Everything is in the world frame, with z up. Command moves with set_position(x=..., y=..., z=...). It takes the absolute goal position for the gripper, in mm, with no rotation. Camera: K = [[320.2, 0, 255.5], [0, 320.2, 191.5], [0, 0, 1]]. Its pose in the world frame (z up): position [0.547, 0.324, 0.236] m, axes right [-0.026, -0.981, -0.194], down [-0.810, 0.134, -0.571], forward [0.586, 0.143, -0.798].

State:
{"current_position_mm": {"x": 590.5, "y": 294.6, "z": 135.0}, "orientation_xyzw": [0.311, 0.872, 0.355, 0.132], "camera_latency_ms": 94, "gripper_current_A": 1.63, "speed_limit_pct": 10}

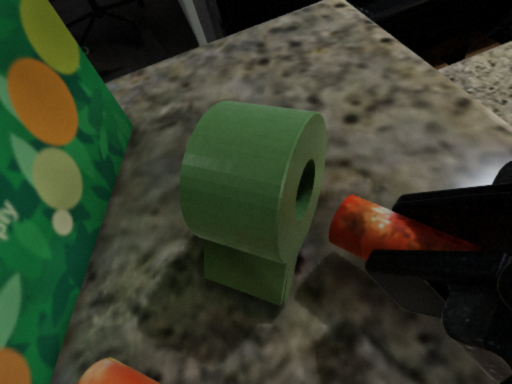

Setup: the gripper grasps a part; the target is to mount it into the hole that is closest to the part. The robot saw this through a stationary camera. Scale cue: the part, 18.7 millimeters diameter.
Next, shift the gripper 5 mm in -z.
set_position(x=590.5, y=294.6, z=130.0)
